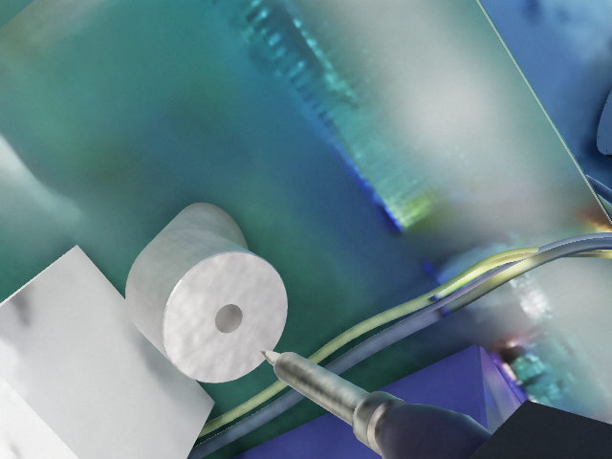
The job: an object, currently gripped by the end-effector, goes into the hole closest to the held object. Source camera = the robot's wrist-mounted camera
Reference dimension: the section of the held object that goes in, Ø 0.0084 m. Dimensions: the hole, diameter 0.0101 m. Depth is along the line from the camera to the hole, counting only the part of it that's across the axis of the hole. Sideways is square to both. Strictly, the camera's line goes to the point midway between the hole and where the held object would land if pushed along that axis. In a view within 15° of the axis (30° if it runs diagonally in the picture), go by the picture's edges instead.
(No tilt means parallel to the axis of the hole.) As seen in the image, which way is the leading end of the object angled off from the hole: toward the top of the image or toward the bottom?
bottom
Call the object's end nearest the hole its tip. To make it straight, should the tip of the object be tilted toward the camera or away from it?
The tip should be tilted 6.7° toward the camera.
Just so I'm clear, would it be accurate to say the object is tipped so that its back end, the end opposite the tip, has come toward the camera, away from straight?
Yes
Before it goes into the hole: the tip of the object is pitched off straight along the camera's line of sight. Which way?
Away from the lens
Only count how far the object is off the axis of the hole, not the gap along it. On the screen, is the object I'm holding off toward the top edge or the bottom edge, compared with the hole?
bottom
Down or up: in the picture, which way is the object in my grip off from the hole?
down
